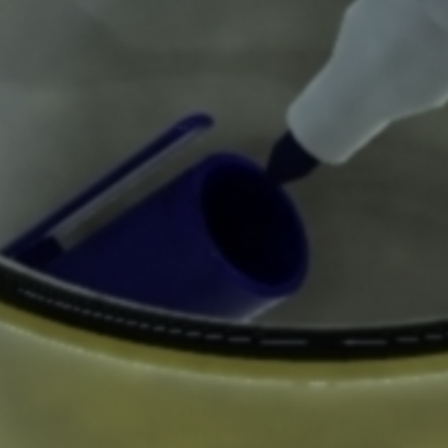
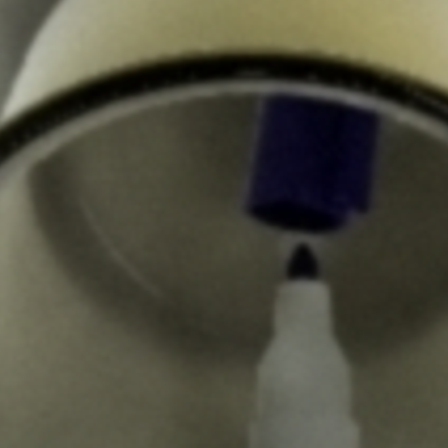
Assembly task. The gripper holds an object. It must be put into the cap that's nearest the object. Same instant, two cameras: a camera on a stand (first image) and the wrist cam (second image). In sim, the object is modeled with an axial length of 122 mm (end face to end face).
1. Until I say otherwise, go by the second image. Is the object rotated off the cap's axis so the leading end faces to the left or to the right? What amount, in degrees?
8.1° left

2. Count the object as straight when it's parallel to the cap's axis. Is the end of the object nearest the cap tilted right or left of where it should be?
left

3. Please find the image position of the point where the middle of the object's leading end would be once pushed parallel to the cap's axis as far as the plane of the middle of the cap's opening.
x=306, y=214

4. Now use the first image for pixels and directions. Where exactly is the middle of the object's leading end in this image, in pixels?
x=269, y=180

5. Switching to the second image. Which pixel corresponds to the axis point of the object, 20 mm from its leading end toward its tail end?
x=304, y=369

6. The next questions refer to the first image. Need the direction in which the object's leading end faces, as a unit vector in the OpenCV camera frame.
[-0.67, 0.61, 0.42]

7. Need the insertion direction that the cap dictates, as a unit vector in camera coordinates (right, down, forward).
[-0.76, 0.46, 0.45]

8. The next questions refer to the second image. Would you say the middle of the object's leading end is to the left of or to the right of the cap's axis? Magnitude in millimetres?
1.5 mm right

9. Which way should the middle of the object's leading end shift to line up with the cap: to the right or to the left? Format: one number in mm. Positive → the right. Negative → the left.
-1.5

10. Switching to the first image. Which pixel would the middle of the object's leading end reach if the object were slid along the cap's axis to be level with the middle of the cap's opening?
x=236, y=201

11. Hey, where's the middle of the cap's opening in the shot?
x=252, y=223

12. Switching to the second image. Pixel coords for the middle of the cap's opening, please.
x=295, y=217

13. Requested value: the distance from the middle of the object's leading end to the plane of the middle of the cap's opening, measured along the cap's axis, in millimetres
4.6

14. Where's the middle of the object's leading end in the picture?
x=302, y=242

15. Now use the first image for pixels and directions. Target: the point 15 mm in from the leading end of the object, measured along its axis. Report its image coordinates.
x=367, y=84

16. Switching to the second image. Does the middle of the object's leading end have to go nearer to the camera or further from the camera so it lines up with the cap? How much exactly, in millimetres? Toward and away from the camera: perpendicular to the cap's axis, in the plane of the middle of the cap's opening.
2.2 mm further

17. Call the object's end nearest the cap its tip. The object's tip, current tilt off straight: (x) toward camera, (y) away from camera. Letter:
y

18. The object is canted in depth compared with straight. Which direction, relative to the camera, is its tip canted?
Away from the camera

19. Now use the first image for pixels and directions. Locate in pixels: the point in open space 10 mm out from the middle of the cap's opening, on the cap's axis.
x=325, y=178

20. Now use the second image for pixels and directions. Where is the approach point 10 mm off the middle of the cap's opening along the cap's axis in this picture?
x=286, y=279

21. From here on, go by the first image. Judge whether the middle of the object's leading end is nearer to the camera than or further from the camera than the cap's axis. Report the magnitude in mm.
0.3 mm nearer
